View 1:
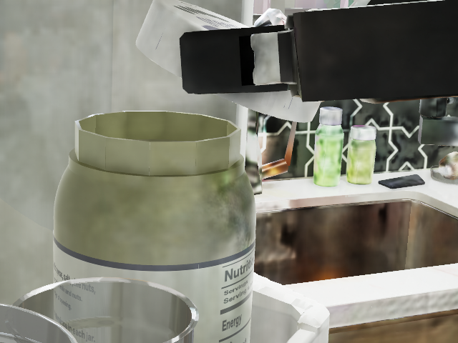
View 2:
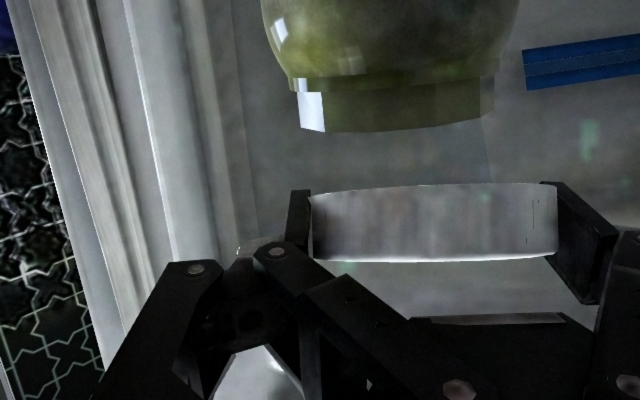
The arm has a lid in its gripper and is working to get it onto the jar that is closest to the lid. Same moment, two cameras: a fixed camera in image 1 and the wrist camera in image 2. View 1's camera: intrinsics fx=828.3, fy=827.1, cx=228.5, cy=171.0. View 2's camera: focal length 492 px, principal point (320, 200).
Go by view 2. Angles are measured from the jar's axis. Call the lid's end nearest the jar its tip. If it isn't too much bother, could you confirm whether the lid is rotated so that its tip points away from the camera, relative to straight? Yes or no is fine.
Yes
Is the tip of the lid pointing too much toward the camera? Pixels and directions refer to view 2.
No
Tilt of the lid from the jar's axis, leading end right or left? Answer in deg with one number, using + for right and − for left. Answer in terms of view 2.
0
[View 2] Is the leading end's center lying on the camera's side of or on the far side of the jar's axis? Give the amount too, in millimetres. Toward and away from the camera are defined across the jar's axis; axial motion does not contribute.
Camera's side, 29 mm
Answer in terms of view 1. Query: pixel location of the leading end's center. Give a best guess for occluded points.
(225, 79)
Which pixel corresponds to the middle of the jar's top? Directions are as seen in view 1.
(157, 124)
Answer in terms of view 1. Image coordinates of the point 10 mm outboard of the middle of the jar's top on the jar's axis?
(158, 100)
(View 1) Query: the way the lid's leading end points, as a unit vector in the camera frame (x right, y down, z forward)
[-0.40, 0.88, 0.26]
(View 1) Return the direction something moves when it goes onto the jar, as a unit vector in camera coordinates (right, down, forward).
[-0.04, 0.97, 0.24]
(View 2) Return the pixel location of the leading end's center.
(425, 194)
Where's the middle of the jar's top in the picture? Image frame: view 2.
(393, 115)
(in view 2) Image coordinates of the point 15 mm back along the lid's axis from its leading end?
(427, 241)
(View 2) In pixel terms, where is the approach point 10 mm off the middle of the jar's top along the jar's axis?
(395, 142)
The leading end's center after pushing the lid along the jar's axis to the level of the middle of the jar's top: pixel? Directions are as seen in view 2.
(422, 127)
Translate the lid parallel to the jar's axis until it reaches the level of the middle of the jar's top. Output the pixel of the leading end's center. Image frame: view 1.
(223, 133)
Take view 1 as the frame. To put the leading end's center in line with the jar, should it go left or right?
Left
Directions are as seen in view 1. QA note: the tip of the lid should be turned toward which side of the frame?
Right
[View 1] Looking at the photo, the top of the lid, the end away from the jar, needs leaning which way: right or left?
left
